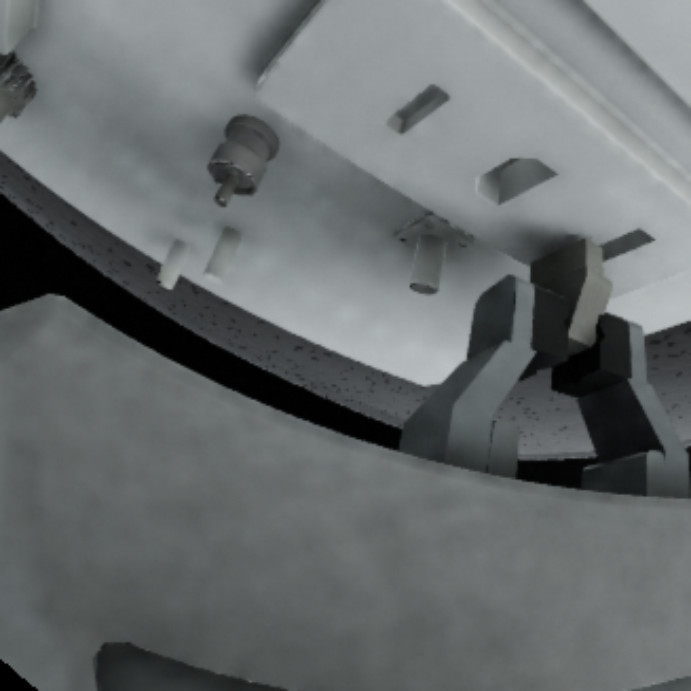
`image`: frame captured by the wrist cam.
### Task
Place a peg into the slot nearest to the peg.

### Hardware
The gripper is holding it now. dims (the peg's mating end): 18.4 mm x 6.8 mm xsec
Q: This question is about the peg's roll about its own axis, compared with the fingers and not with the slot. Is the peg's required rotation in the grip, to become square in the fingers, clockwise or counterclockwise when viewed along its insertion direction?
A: Counterclockwise

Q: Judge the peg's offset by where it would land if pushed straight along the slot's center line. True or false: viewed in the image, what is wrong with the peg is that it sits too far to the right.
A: False

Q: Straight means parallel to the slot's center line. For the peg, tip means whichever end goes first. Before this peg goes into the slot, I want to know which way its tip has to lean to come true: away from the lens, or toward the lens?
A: Toward the lens

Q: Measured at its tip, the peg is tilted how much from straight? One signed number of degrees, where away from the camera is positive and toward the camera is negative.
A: +3°

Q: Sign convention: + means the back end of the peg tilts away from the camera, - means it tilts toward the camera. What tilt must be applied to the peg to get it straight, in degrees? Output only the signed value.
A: +3
